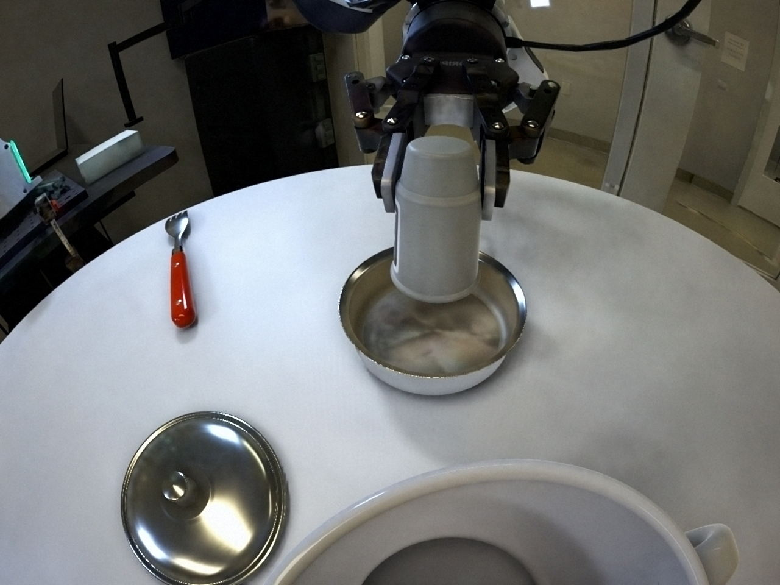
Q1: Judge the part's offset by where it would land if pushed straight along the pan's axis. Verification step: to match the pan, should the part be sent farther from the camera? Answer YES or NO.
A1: NO
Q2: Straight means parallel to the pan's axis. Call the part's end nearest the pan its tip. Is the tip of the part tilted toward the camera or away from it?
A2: toward
